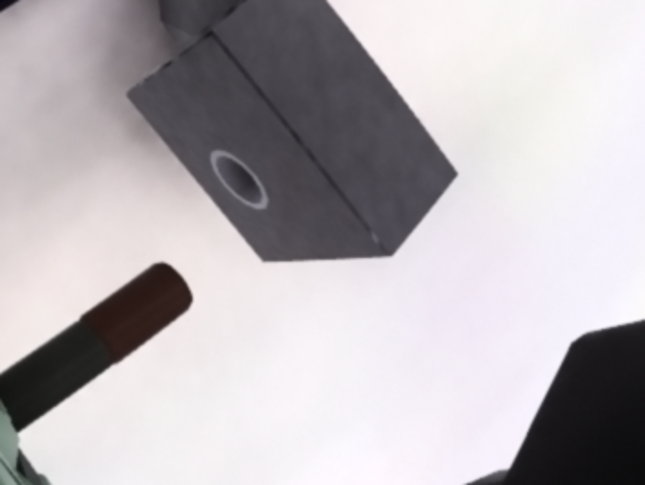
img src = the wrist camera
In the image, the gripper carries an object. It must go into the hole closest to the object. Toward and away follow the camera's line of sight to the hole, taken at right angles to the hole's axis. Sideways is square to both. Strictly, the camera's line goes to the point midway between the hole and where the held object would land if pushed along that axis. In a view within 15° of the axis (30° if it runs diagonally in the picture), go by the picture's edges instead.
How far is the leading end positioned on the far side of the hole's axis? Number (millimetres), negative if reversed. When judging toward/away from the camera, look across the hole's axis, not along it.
-7.3
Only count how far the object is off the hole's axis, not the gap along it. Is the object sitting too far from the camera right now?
No
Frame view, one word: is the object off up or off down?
down
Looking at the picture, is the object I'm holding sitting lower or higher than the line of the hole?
lower
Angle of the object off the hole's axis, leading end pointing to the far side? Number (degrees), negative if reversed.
8
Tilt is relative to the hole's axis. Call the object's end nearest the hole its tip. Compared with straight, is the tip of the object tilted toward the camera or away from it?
The tip is tilted 8° away from the camera.
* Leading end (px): [176, 282]
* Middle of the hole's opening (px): [238, 180]
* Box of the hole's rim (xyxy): [215, 155, 262, 203]
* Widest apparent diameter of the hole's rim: 63 px
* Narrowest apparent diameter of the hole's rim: 24 px
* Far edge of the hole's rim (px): [230, 188]
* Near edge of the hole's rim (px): [247, 170]
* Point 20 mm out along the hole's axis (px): [172, 243]
